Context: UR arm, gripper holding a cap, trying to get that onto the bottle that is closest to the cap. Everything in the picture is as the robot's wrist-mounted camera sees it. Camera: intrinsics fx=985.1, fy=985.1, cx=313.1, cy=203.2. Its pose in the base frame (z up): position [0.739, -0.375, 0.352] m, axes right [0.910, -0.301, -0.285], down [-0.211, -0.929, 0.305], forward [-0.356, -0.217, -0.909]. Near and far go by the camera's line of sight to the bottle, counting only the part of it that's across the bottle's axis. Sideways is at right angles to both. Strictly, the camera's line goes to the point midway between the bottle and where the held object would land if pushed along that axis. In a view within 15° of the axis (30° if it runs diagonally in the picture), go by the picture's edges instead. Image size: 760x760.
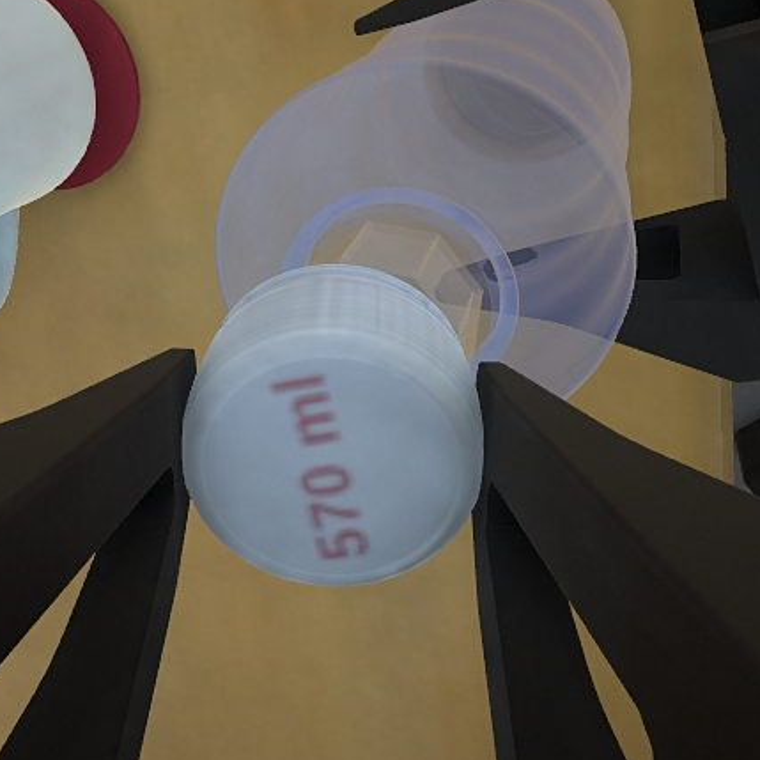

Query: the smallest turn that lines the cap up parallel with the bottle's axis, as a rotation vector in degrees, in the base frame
[-6, -12, 0]
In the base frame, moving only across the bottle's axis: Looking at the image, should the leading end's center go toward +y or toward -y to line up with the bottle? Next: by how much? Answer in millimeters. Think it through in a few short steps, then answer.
Move to the right ≈ 1.9 mm, along [0.73, -0.68, 0.00]
Move further from the camera ≈ 2.5 mm, along [-0.68, -0.73, 0.00]
y: 1.9 × -0.68 + 2.5 × -0.73 = -3.1 mm
Final answer: -y, 3.1 mm
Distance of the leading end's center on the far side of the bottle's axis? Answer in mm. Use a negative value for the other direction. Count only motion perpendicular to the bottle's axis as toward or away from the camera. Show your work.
Leading end at (336, 380), bottle at (370, 348)
Gap along the axis ≈ 15.5 mm
Pushed straight on, it lands at (366, 327)
Its miss has a component of 15.8 px nearer to the camera
Scale that way ≈ 6.35 px/mm
Offset = 15.8 / 6.35 = 2.5 mm
Final answer: -2.5
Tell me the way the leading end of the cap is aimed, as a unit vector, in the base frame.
[-0.21, 0.10, -0.97]
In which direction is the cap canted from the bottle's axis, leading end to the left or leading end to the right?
left
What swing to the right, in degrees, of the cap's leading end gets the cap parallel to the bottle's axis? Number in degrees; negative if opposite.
+13
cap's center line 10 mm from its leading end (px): (333, 425)
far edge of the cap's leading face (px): (285, 478)
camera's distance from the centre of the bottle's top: 13.8 cm
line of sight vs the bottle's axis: 30 degrees
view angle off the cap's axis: 31 degrees
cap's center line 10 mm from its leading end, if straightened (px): (313, 421)
